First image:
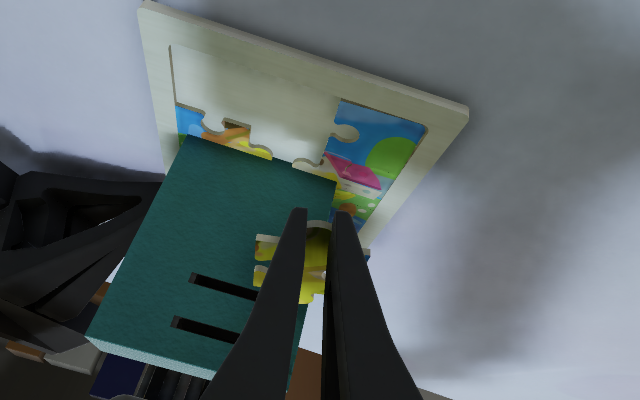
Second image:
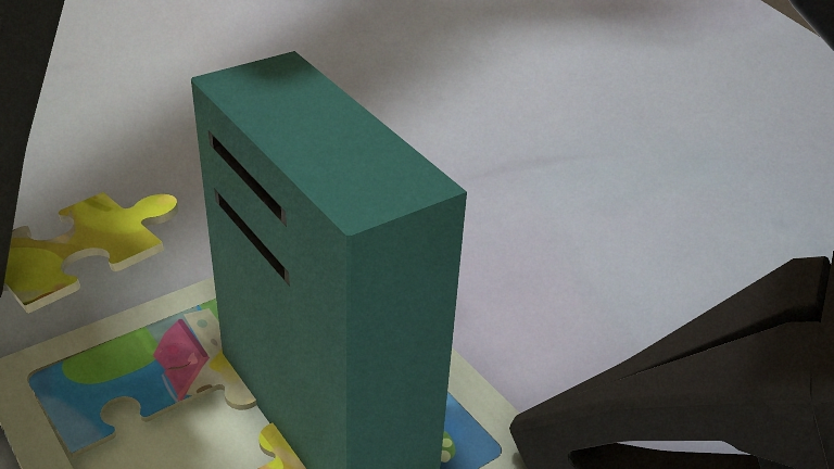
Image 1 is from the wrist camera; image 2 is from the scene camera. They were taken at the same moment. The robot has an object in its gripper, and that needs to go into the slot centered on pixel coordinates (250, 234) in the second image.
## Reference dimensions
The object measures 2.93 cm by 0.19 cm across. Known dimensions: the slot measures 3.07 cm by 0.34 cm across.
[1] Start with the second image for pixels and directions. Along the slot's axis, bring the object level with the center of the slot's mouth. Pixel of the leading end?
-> [211, 189]
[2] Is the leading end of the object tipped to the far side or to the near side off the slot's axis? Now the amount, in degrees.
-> far side, 2°
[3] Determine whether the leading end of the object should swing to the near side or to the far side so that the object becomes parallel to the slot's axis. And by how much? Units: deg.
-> near side, 2°
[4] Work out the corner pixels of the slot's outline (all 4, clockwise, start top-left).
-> [218, 192], [284, 267], [284, 280], [219, 204]
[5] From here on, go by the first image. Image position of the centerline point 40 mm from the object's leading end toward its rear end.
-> [314, 244]
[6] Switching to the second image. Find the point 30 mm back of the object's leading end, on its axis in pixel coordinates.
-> [45, 257]
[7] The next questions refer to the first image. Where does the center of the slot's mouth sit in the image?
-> [239, 291]
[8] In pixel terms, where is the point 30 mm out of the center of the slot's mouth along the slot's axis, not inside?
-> [246, 259]
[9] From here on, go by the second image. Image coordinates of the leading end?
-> [175, 200]
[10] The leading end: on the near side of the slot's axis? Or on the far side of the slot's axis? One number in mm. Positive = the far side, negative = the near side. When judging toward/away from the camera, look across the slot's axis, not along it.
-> 14.9
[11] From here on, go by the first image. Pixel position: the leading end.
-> [297, 300]
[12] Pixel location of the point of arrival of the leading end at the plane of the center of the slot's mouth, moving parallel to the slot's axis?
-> [292, 307]
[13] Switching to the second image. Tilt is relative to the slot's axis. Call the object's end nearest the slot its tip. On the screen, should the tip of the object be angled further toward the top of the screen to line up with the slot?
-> No
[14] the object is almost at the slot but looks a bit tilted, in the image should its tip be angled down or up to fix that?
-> its tip should be angled down.
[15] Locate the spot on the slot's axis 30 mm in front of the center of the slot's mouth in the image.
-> [113, 283]
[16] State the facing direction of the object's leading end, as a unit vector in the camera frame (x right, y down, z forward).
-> [0.76, -0.41, 0.50]
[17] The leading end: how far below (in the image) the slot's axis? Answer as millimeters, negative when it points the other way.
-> -12.2
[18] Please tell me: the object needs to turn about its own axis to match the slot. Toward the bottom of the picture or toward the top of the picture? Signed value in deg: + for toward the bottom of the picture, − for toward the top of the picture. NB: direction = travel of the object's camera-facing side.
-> 8
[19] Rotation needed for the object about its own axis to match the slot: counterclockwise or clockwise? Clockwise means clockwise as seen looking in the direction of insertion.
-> clockwise
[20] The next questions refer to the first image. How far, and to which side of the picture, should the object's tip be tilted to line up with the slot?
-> 6° to the left
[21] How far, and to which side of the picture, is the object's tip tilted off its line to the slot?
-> 6° to the right
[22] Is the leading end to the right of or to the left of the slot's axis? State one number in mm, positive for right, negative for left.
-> 19.1
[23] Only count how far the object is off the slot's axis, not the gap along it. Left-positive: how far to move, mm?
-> 19.1 mm
